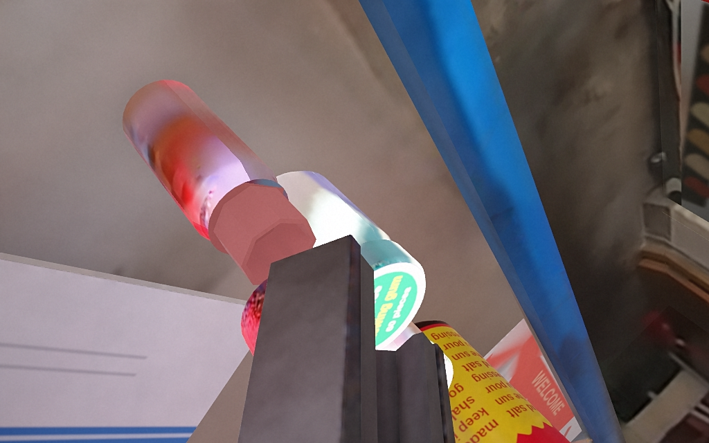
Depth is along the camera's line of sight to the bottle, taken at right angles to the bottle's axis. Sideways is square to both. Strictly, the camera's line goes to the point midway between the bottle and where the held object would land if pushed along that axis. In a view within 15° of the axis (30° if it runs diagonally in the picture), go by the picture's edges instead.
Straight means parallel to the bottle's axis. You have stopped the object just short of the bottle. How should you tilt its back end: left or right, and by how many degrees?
Right, 3°

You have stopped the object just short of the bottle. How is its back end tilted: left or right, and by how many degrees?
Left, 3°

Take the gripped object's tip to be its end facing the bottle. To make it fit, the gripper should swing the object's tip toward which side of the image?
Left

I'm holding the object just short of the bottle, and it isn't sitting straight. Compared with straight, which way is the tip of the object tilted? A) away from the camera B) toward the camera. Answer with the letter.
A

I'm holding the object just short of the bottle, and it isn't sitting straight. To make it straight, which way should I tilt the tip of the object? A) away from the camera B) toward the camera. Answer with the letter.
B

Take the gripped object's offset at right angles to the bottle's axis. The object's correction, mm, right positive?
7 mm
